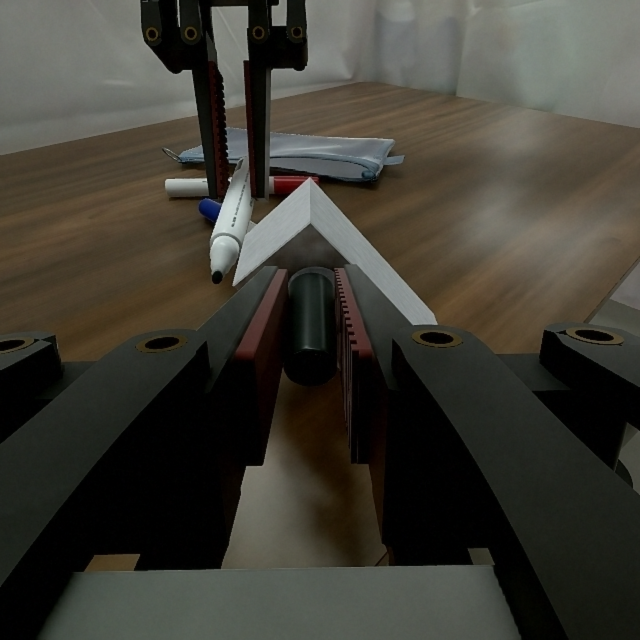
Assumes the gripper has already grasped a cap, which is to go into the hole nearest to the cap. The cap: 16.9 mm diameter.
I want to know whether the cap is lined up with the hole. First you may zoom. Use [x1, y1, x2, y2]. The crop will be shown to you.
[220, 190, 430, 400]
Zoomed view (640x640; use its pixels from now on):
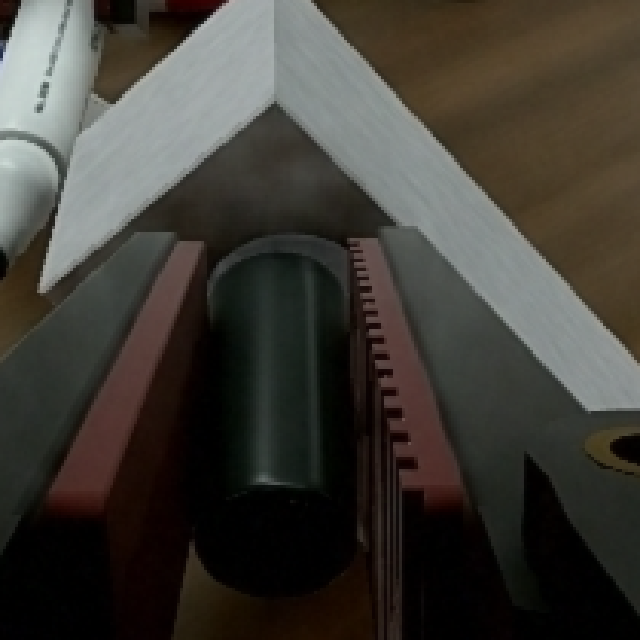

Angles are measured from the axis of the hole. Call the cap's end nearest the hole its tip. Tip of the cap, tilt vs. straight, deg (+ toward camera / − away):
-2.4°

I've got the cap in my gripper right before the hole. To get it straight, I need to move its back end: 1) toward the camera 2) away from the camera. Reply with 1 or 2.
2

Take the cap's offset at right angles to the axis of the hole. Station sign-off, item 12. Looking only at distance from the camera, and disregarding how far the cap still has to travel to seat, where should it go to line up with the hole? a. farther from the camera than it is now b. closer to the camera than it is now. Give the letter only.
a

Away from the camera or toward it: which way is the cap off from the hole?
toward

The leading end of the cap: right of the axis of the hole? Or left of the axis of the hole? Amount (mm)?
Left, 1.5 mm

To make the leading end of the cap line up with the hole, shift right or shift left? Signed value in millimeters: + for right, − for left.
1.5

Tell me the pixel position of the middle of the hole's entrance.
[291, 307]

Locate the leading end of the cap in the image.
[278, 311]

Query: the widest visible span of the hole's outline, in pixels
175 px

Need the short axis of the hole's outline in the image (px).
141 px

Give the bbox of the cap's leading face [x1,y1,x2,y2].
[205, 249, 350, 369]

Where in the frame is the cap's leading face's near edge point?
[277, 249]

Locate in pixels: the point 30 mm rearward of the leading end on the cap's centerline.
[276, 489]

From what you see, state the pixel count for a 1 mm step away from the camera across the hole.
6.7

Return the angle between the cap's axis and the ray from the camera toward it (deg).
34.6°

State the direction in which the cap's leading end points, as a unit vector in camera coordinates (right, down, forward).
[-0.01, -0.63, 0.78]

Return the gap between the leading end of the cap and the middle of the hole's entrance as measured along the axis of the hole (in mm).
4.0 mm

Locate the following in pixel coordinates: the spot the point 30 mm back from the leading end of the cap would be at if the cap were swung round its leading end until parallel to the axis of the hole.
[280, 498]

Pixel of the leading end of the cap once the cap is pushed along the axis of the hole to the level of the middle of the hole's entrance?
[278, 291]
